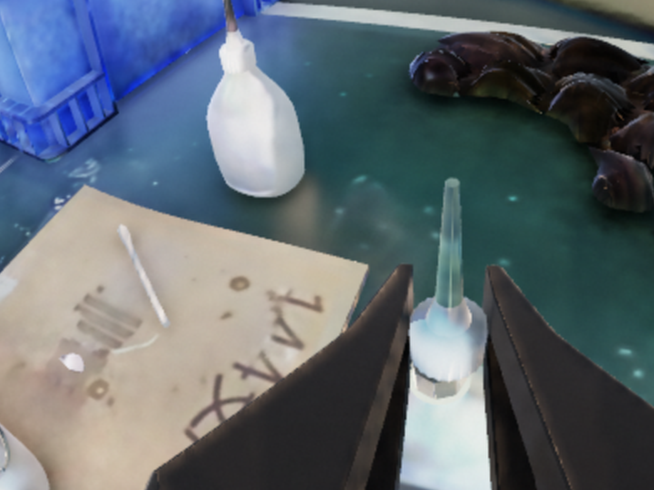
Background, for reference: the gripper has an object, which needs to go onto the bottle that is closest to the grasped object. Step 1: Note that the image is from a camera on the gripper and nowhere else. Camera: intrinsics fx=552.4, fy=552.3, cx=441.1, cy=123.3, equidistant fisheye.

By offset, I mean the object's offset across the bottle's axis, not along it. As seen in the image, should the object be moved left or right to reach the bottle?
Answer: Left
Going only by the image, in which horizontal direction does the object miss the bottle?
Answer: Rightward
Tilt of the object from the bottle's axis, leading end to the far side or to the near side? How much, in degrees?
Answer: 0°
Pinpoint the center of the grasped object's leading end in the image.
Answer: (447, 350)
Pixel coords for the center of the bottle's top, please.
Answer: (439, 359)
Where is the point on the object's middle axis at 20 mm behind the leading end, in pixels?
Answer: (449, 292)
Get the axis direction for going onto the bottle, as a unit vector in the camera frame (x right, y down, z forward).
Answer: [0.01, 0.83, 0.55]
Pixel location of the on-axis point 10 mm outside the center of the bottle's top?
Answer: (438, 333)
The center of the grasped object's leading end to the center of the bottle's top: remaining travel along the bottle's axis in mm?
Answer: 3.1 mm
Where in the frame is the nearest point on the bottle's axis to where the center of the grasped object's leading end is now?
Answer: (438, 351)
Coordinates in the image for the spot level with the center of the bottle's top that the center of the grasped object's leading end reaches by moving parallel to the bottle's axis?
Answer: (447, 357)
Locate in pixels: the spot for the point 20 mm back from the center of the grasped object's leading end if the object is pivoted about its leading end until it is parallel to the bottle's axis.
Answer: (447, 292)
